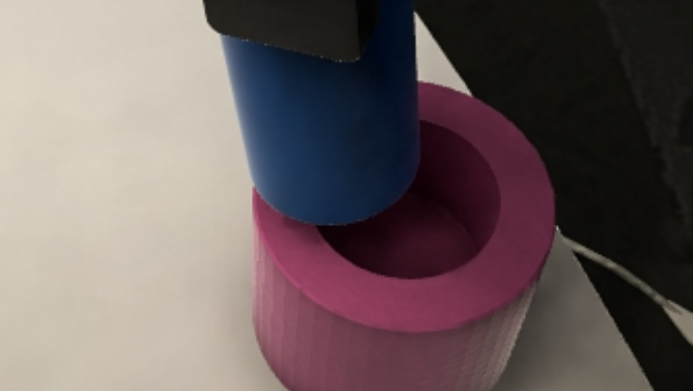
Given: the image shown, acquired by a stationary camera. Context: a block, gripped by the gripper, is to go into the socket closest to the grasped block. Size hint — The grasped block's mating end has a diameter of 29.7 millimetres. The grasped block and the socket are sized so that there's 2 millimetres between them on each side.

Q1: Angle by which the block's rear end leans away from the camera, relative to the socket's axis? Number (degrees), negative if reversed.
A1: +2

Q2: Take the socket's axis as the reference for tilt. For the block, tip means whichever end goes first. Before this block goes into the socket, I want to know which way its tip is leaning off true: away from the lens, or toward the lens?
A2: Toward the lens
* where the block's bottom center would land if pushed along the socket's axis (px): [331, 182]
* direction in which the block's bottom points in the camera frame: [0.15, 0.63, 0.77]
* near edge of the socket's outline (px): [393, 278]
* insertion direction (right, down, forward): [0.02, 0.58, 0.81]
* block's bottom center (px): [334, 158]

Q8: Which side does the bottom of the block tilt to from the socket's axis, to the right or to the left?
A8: right

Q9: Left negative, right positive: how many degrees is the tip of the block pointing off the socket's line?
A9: 8°
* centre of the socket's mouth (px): [403, 194]
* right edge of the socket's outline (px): [501, 208]
